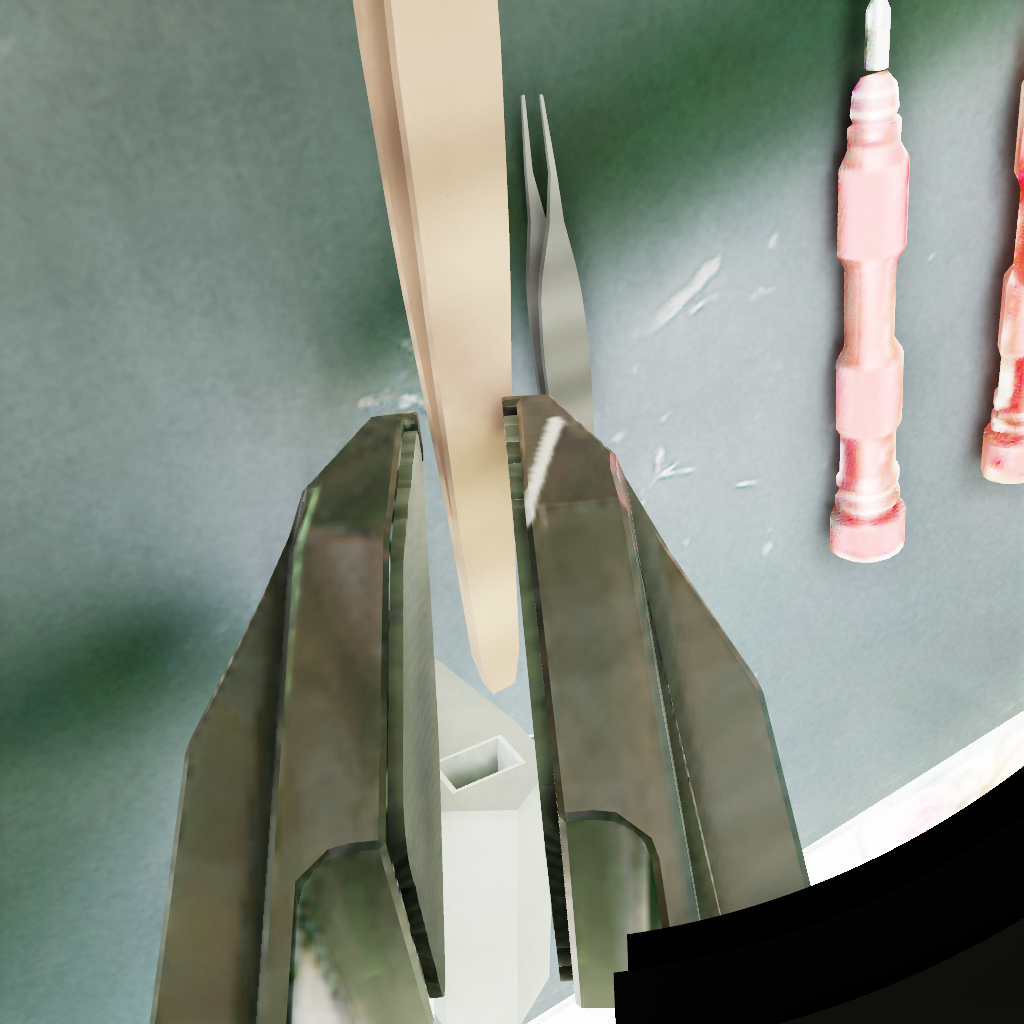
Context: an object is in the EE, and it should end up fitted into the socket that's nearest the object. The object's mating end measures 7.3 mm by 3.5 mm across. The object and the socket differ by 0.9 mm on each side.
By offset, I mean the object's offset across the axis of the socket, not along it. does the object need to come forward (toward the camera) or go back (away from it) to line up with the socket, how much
forward, 2.6 mm

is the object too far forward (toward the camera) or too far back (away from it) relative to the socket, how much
too far back, 2.6 mm

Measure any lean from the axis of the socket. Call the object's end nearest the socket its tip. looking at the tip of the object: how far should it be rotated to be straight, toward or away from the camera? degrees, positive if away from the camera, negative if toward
-11°

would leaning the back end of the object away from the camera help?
yes

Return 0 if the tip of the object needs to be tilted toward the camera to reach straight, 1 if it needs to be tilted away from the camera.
0

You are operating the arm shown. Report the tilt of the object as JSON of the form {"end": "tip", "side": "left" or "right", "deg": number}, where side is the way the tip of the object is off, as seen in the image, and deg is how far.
{"end": "tip", "side": "right", "deg": 4}

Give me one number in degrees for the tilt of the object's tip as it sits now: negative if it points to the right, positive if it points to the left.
-4°

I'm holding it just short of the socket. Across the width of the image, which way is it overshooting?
To the right.

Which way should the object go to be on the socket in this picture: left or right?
left

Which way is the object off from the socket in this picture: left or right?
right

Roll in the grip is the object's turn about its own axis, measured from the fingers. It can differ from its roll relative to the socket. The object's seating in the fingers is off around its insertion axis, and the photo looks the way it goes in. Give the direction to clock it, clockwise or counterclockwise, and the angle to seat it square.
clockwise, 29°

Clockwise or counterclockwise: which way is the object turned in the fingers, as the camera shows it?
counterclockwise

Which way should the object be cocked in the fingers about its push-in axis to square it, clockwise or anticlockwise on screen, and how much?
clockwise, 29°
